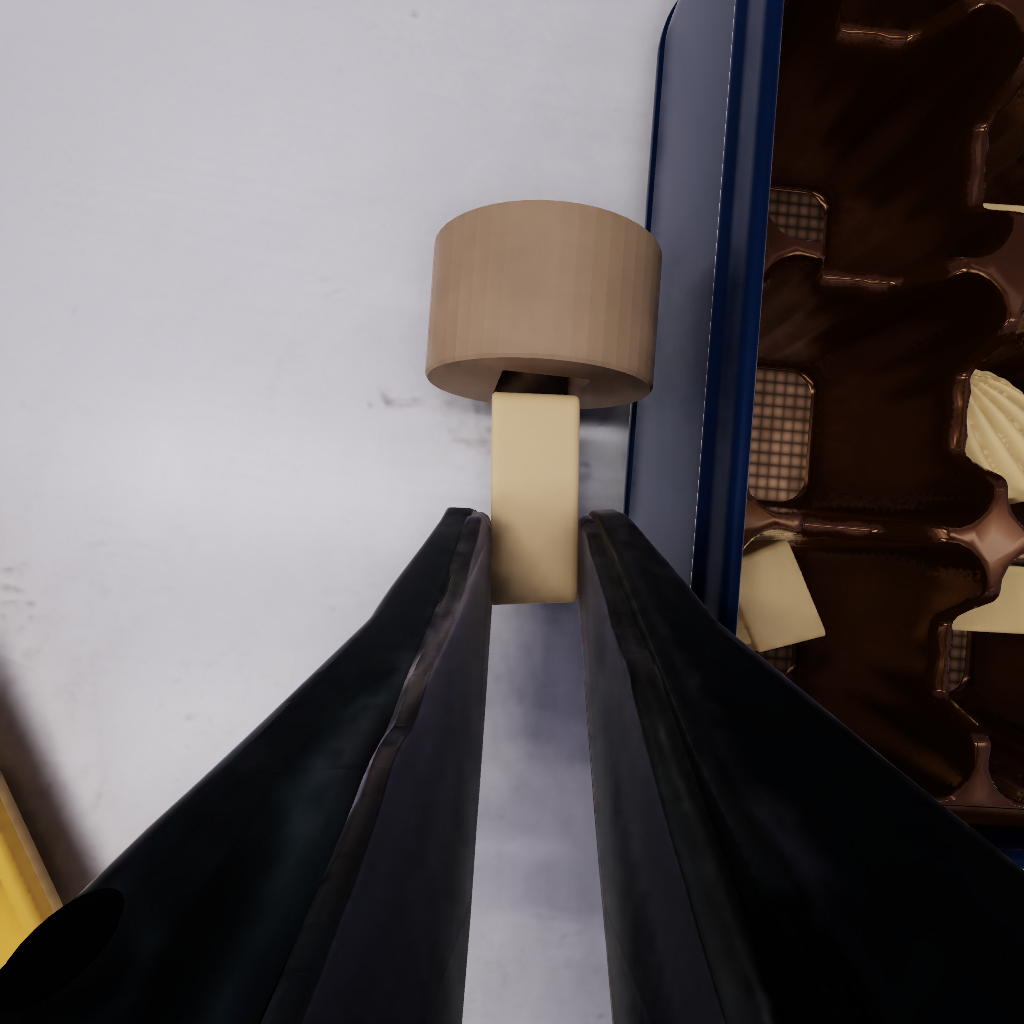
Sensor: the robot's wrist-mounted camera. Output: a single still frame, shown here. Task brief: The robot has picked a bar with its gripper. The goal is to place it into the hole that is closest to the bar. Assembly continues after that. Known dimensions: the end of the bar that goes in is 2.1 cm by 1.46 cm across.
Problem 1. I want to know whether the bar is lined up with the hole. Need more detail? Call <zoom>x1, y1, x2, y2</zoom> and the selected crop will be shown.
<zoom>220, 170, 630, 580</zoom>
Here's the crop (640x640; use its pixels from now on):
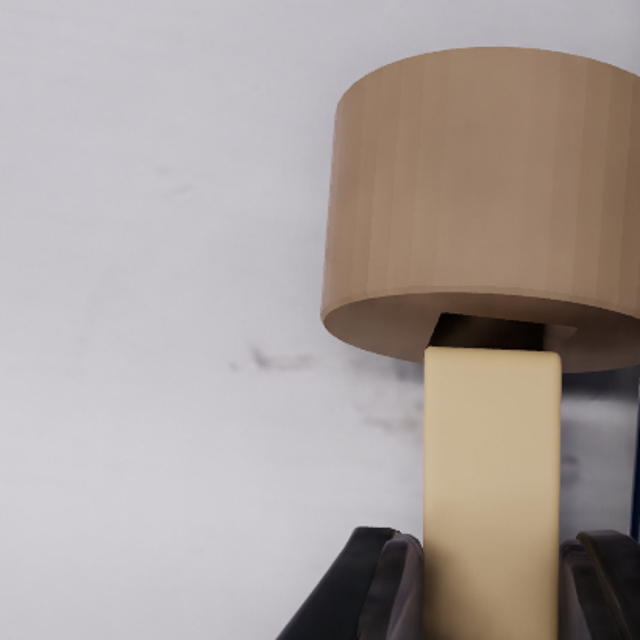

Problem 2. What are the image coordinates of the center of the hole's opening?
(496, 340)

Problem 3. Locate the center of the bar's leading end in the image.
(495, 358)

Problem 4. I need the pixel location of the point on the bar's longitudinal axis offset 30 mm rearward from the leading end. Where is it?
(494, 617)

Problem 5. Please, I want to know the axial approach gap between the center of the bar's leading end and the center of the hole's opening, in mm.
3.0 mm

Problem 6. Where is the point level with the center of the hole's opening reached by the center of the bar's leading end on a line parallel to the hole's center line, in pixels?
(497, 332)

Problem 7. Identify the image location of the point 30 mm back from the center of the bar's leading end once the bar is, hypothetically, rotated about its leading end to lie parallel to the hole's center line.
(476, 617)

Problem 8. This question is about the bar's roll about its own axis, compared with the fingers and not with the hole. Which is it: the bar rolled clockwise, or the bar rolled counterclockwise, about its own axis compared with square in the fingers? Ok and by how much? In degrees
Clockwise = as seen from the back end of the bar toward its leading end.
counterclockwise, 2.8 deg

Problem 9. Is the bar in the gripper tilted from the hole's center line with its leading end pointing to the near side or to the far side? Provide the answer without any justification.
near side

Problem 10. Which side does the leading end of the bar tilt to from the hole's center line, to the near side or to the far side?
near side

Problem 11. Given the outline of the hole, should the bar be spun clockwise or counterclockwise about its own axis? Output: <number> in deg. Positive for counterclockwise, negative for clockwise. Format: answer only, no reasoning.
-10.4

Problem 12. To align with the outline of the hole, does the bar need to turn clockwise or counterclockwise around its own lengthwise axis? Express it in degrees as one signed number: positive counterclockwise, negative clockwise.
-10.4

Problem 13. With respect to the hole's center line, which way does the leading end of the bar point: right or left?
left

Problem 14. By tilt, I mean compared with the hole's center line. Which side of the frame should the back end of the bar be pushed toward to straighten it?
Left

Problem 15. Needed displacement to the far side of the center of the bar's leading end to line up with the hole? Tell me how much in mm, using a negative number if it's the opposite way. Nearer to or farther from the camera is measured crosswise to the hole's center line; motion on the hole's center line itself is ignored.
+3.9

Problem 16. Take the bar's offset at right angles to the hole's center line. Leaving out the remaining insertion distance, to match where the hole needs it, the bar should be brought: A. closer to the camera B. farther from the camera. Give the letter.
B

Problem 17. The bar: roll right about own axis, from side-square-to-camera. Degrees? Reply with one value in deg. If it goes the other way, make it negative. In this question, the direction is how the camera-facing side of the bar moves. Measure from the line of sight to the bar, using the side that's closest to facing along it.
-1.4
